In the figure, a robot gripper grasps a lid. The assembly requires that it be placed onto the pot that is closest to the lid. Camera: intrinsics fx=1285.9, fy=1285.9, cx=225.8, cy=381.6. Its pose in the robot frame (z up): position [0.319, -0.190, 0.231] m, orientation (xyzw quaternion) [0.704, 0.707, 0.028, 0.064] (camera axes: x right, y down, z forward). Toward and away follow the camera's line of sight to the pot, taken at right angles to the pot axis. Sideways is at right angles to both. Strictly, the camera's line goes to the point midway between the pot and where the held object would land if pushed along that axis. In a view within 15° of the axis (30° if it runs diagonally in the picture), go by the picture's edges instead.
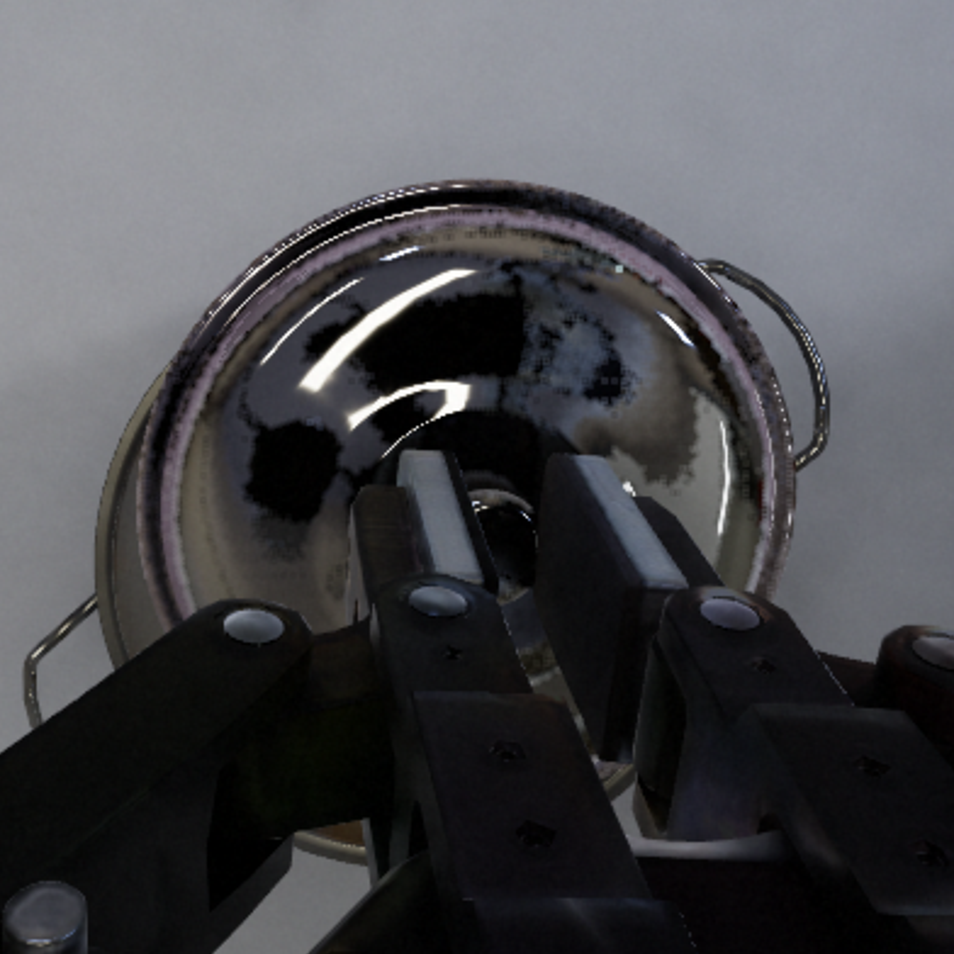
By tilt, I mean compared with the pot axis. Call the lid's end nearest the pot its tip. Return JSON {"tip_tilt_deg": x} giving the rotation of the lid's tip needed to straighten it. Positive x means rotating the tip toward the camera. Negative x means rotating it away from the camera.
{"tip_tilt_deg": -5}
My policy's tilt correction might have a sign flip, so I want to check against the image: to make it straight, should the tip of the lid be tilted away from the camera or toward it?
The tip should be tilted away from the camera.
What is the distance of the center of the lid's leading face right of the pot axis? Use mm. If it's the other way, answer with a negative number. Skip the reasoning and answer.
11
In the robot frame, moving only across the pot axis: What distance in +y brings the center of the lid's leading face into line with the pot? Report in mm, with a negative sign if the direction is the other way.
-7
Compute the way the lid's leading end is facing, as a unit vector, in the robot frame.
[-0.07, -0.04, -1.00]
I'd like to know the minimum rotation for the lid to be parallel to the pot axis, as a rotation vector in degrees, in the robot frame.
[2, -4, 0]
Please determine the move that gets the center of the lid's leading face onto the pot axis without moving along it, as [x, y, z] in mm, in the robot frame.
[10.8, -7.3, 0.0]
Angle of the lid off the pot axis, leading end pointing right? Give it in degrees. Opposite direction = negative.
-1
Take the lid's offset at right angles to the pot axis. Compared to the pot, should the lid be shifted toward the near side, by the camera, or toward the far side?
Toward the far side, 7 mm.
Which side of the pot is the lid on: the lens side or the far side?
the lens side
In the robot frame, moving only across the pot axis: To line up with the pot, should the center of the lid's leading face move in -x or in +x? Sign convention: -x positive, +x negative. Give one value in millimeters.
-11
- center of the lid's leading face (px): (464, 510)
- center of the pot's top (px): (409, 570)
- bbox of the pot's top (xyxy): [94, 253, 732, 868]
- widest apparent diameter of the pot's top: 640 px
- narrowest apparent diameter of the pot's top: 611 px
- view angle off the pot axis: 17 degrees
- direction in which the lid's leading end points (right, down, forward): [0.01, -0.20, 0.98]
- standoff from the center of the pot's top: 6 mm
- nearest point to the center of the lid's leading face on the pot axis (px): (412, 581)
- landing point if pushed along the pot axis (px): (459, 501)
